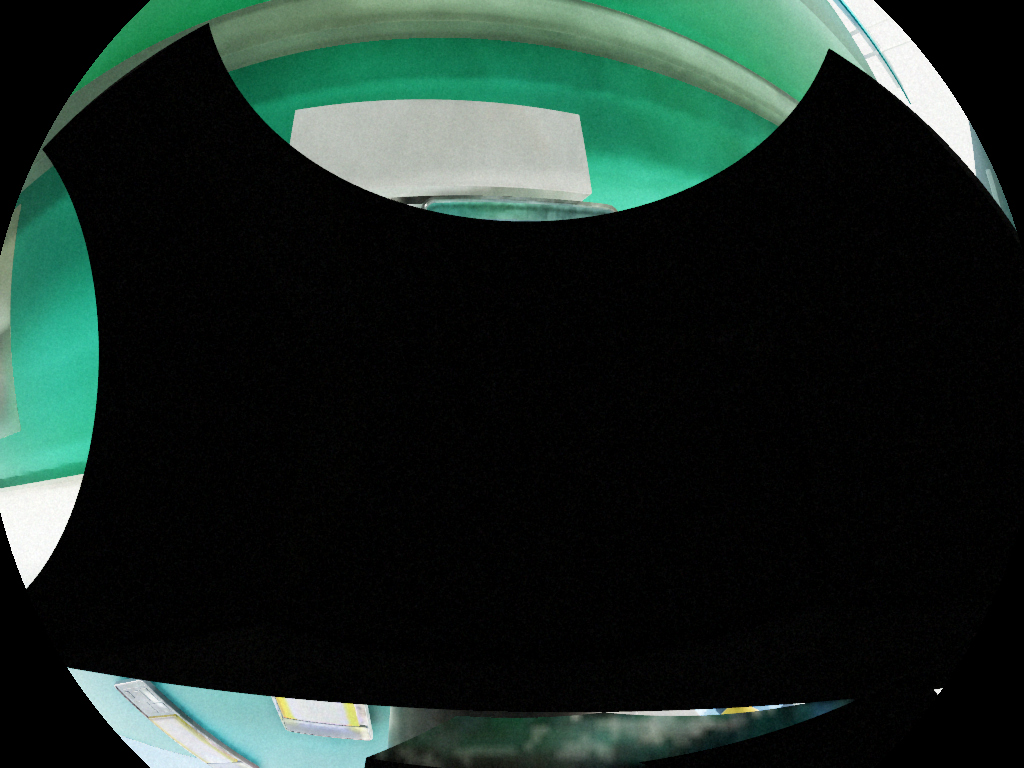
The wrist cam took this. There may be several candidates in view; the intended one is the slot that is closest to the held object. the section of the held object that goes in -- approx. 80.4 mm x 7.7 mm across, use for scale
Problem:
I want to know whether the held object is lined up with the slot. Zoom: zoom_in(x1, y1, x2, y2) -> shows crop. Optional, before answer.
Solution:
zoom_in(190, 10, 790, 610)
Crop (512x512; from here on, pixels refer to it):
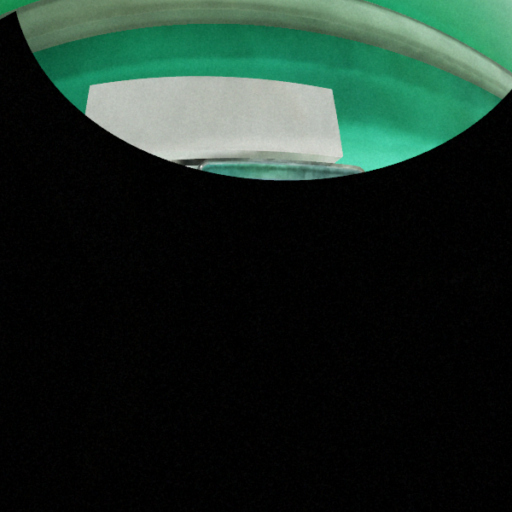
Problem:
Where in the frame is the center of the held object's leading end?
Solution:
(282, 161)
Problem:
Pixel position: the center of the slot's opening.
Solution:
(216, 161)
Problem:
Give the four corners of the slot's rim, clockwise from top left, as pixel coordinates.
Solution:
(132, 163), (296, 160), (290, 166), (135, 169)
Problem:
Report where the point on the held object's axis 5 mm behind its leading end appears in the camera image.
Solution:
(282, 171)
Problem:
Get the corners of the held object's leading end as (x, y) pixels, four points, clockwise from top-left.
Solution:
(201, 158), (363, 165), (359, 170), (204, 164)
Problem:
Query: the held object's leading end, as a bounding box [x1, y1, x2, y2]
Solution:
[201, 158, 363, 170]
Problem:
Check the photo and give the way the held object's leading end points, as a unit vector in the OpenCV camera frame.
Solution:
[0.04, -0.99, -0.13]
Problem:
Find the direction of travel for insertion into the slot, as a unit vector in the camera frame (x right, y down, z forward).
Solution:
[-0.08, -0.99, -0.11]
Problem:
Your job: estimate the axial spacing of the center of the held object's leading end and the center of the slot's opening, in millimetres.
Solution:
5.4 mm
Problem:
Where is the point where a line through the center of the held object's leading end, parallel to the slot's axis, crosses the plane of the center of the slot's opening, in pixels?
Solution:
(281, 151)
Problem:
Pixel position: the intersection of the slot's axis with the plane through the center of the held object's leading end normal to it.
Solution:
(216, 171)
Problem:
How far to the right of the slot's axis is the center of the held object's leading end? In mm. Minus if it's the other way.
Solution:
32.1
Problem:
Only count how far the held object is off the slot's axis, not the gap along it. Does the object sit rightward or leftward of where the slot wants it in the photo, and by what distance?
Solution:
Rightward, 32.1 mm
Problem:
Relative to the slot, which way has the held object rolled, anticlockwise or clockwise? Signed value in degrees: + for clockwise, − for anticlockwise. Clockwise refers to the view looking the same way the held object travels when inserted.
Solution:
-16
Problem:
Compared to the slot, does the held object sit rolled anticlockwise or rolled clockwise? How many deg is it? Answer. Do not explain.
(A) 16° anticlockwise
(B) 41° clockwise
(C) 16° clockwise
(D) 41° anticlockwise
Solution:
A
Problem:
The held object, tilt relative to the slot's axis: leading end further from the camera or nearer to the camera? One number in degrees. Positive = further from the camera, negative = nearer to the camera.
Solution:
-1
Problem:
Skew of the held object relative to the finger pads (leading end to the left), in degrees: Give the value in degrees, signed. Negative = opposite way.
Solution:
0
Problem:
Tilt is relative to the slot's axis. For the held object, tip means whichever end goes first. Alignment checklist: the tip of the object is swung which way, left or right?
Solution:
right
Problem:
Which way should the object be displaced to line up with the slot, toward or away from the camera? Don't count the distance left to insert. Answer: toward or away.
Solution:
away
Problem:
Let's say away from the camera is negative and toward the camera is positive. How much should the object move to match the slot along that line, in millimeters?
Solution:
-6.1 mm
